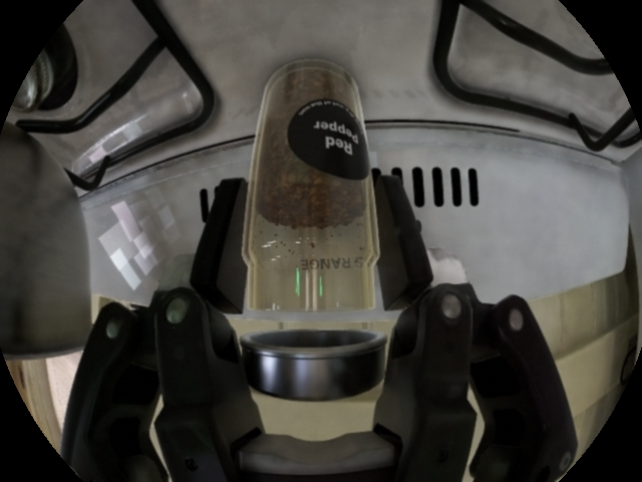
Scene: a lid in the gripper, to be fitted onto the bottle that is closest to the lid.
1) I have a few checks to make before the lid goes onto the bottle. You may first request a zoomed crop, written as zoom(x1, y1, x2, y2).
zoom(210, 230, 450, 470)
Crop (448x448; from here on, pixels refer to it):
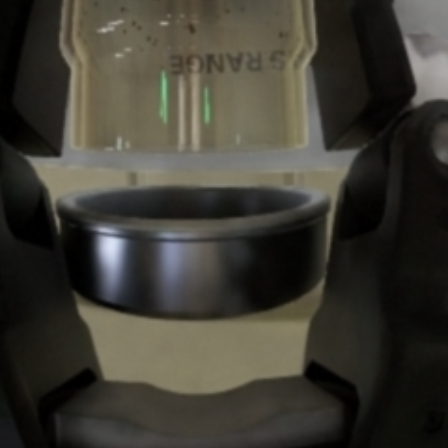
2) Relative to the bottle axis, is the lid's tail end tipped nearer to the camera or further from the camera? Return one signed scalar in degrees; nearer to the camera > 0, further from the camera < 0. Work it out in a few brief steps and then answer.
Leading end at (192,197)
10 mm back along its center line: (194,253)
If it were straight, that would be at (193,253)
The difference has a component of 0.2 px nearer to the camera
At about 1.51 px/mm, that's 0.2 / 1.51 = 0.1 mm
Its tail end leans asin(0.1 / 10) = 1° that way, so its leading end points further from the camera
=> 1
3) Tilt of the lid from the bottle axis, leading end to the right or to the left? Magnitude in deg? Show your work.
Leading end at (192,197)
10 mm back along its center line: (194,253)
If it were straight, that would be at (193,253)
The difference has a component of 0.2 px to the right
At about 5.88 px/mm, that's 0.2 / 5.88 = 0.0 mm
Its tail end leans asin(0.0 / 10) = 0° that way
=> 0°
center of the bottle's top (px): (188,149)
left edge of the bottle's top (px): (72,147)
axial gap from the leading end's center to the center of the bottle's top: 8.4 mm
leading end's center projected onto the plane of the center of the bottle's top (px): (192,148)
